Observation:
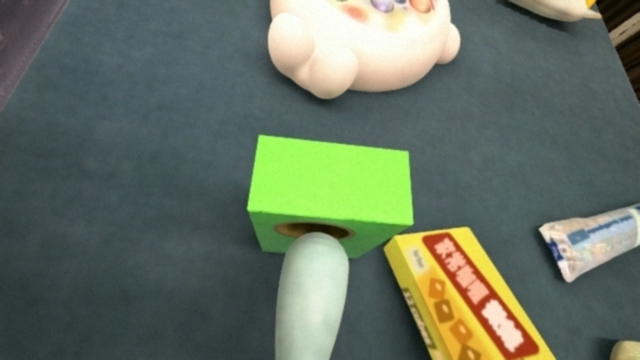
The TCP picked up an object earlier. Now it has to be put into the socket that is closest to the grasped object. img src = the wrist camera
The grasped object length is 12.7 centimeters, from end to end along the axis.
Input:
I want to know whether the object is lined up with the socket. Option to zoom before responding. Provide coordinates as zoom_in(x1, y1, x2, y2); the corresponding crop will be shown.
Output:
zoom_in(190, 130, 420, 360)
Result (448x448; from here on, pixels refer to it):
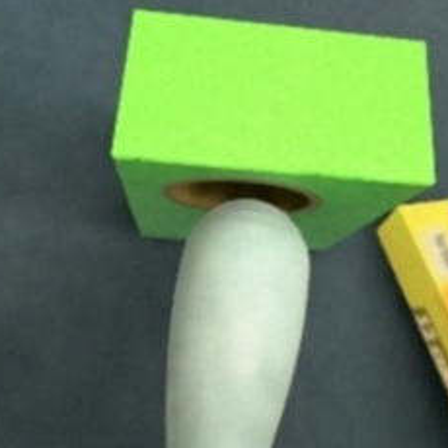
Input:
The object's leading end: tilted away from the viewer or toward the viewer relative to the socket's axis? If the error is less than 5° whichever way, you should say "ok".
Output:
Away
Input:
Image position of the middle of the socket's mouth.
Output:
(242, 198)
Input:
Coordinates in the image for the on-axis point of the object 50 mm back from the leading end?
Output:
(221, 415)
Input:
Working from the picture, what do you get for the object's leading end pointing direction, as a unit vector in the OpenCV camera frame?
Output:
[0.15, -0.85, 0.51]
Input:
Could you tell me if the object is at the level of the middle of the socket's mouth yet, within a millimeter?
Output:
Yes
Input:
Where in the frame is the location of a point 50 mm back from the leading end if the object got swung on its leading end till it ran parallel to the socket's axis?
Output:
(243, 416)
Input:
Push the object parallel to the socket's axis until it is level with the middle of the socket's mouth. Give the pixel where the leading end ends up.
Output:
(255, 199)
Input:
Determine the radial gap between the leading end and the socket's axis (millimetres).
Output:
3.5 mm
